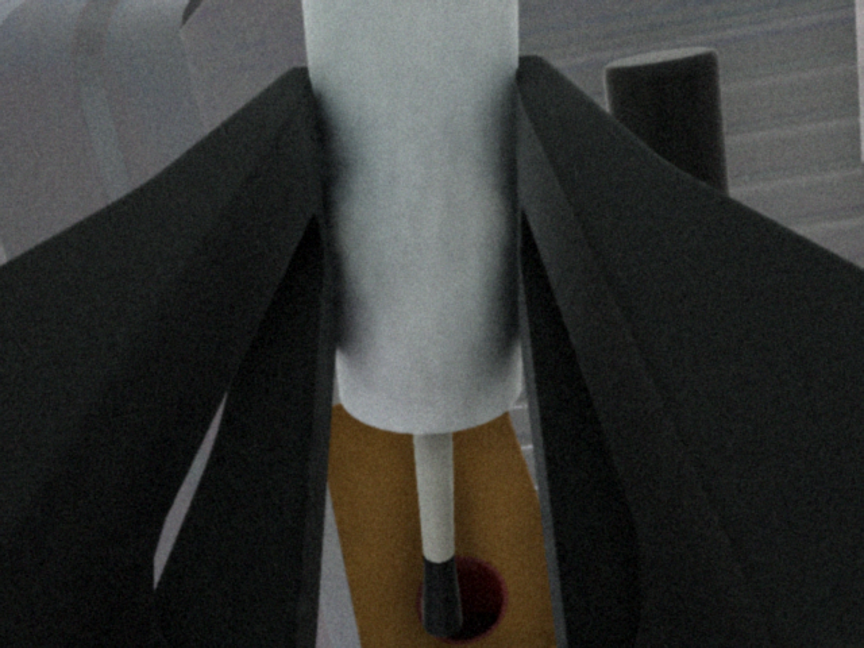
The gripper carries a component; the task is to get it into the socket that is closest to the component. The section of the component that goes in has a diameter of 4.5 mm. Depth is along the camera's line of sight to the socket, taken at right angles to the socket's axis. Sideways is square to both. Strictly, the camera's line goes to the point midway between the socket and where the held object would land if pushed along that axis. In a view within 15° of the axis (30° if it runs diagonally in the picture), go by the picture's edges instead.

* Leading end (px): (442, 624)
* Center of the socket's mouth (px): (461, 599)
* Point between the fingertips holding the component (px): (419, 119)
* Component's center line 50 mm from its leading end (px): (421, 209)
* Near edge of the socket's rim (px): (477, 636)
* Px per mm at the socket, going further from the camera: 7.6
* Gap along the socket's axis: 6 mm
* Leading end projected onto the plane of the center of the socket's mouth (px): (450, 643)
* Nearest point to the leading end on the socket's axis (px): (454, 579)
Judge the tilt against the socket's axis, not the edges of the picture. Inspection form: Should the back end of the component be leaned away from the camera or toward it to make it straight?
The back end should be leaned 23° toward the camera.
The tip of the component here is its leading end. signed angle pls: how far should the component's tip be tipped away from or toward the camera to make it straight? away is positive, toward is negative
+23°
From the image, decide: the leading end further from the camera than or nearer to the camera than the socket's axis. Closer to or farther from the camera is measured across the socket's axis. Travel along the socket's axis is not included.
Nearer
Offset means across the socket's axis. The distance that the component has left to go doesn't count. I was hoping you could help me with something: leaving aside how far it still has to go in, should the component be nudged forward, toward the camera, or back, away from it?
back
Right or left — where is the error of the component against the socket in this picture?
Left
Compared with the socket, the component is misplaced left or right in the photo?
Left
